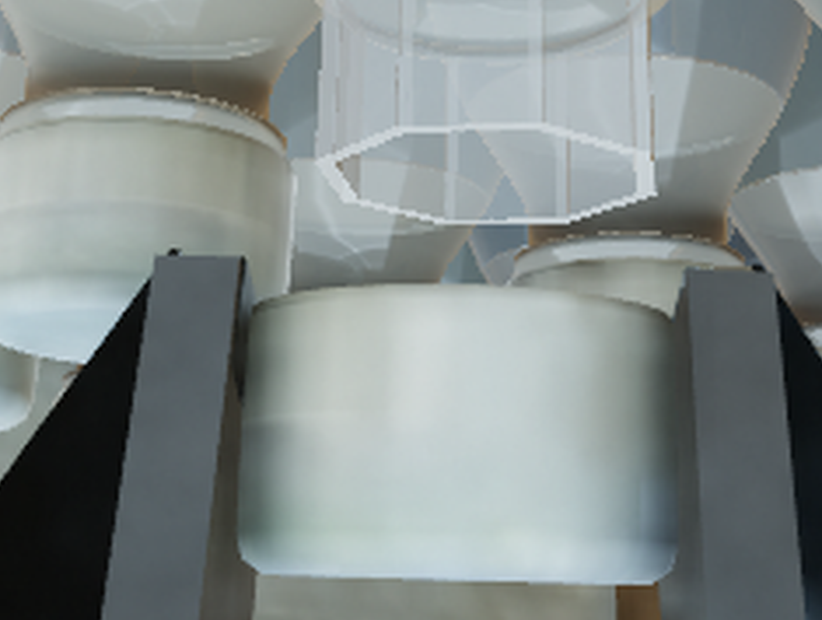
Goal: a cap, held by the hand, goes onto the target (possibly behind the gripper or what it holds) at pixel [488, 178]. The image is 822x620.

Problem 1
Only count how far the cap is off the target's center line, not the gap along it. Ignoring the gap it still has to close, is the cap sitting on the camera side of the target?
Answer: No

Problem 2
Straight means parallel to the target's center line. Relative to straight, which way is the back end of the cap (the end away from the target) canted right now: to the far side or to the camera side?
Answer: Far side

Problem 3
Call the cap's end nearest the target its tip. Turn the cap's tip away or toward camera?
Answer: away

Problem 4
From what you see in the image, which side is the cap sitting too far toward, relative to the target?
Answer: The left
